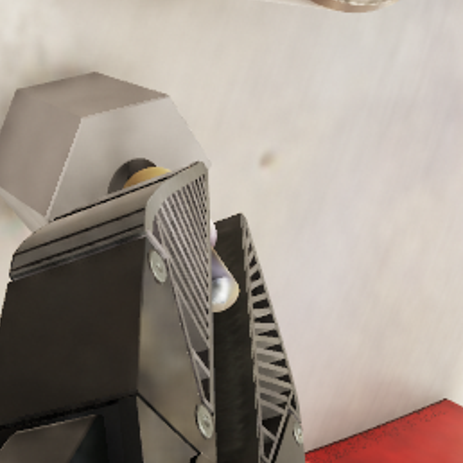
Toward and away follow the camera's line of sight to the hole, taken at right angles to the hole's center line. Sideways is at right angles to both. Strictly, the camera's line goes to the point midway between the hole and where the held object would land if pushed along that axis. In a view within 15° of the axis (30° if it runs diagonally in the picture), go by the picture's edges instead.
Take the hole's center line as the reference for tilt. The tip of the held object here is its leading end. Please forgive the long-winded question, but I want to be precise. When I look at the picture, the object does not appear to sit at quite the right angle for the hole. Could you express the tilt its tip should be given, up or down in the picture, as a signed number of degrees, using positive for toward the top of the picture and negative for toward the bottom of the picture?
-16°
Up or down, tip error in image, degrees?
Up 16°
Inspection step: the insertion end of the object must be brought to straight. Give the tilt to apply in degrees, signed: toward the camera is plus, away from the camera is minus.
10°
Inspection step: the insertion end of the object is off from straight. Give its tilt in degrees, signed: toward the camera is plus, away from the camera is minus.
-10°
